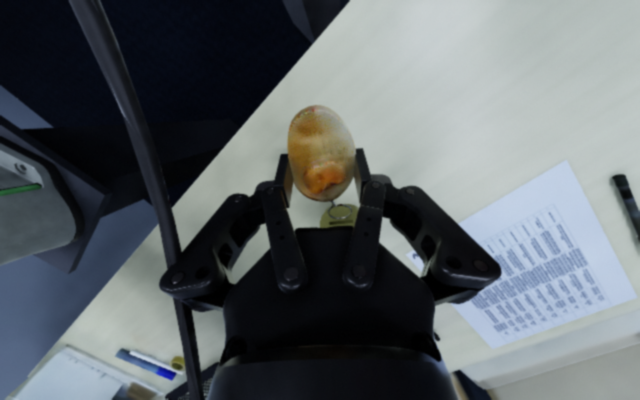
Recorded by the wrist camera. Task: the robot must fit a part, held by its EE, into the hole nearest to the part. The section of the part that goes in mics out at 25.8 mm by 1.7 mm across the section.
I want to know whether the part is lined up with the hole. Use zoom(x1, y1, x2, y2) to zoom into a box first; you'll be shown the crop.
zoom(300, 140, 410, 250)
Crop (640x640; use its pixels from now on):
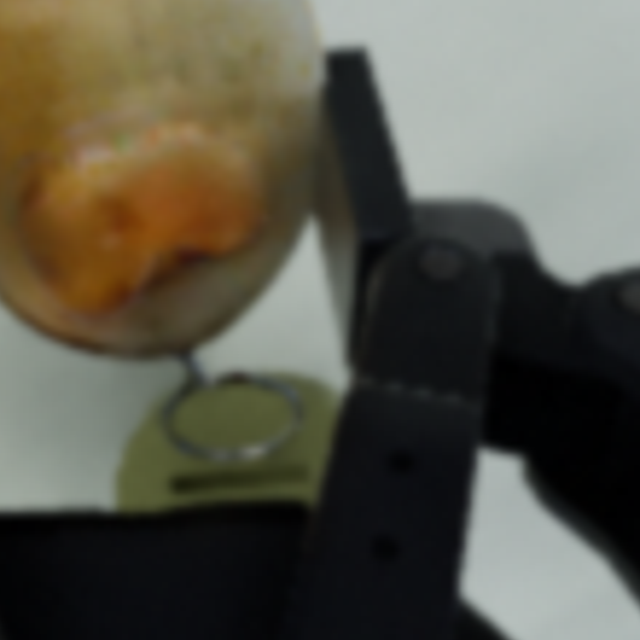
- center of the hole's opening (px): [240, 479]
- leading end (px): [237, 458]
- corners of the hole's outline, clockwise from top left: [168, 476], [311, 464], [313, 482], [169, 494]
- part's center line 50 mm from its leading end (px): [214, 281]
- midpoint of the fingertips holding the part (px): [129, 122]
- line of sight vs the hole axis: 32°
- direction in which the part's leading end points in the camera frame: [0.15, 0.62, 0.77]
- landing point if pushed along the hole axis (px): [242, 489]
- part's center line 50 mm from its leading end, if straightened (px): [209, 284]
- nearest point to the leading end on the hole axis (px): [234, 447]
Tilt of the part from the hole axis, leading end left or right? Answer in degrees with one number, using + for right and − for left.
-1
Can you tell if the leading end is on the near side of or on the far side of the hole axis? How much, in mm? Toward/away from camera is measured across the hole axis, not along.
near side, 2.4 mm
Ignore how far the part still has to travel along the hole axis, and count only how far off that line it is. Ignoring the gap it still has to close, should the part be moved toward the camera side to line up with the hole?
No
